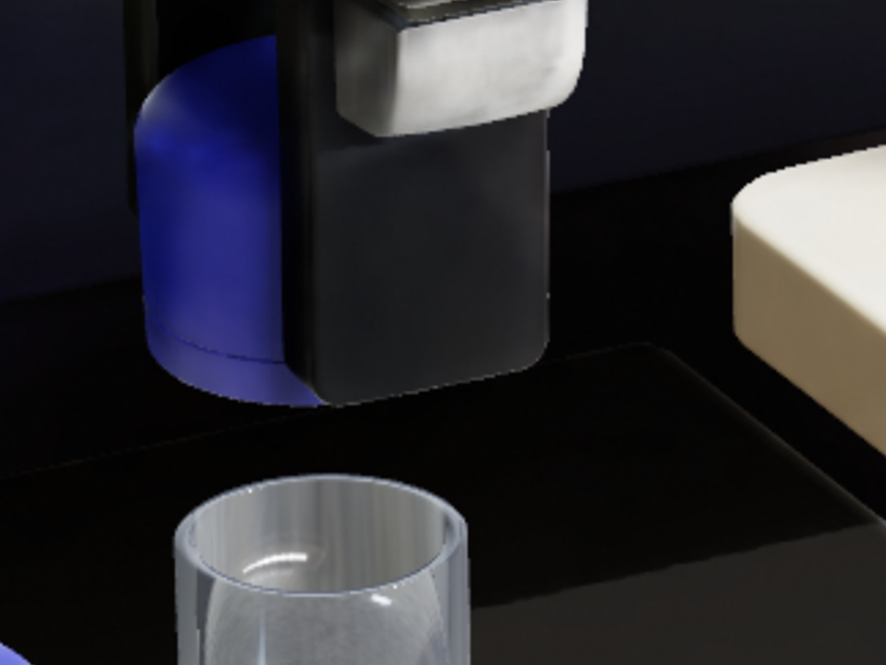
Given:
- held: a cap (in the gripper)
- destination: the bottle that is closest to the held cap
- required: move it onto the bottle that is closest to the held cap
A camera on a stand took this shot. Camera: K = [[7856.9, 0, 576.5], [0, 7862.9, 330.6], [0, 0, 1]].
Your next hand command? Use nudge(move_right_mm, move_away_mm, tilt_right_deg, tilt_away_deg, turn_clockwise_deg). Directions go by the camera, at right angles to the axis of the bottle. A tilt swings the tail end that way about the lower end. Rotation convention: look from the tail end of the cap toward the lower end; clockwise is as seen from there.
nudge(-1.0, -1.5, 2, 2, 0)
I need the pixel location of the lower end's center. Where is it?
(326, 327)
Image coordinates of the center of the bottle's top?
(320, 536)
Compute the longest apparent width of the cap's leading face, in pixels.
358 px
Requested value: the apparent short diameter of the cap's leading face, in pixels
154 px
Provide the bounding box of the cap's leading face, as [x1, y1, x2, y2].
[147, 251, 503, 407]
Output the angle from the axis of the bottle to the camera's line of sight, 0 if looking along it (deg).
64 degrees
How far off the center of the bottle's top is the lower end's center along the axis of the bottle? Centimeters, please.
1.89 cm
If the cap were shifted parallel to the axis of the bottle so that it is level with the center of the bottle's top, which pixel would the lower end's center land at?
(331, 528)
